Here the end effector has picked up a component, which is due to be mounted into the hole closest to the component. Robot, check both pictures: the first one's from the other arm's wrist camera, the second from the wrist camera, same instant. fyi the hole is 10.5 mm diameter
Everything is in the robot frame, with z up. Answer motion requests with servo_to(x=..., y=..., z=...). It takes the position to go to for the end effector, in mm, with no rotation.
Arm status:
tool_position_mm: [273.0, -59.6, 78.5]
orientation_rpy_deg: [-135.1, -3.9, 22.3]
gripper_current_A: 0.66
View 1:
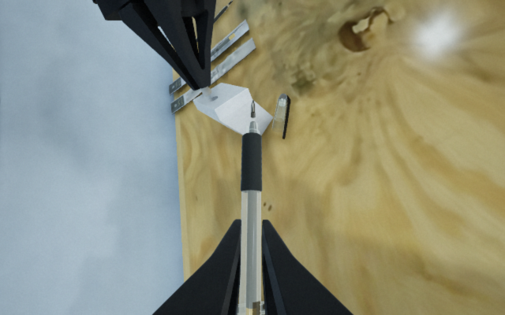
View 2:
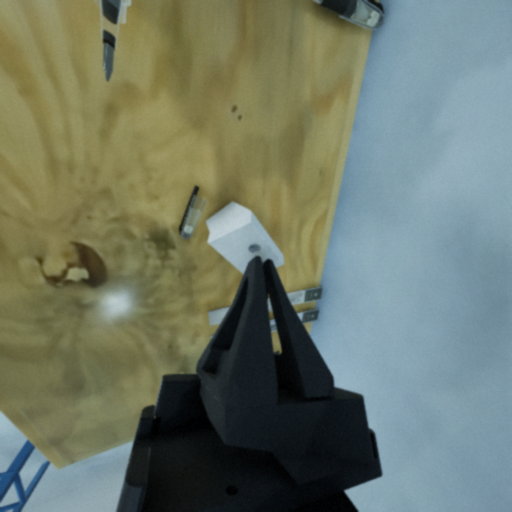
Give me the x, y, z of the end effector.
[273.0, -59.6, 78.5]

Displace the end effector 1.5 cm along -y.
servo_to(x=273.0, y=-74.6, z=78.5)
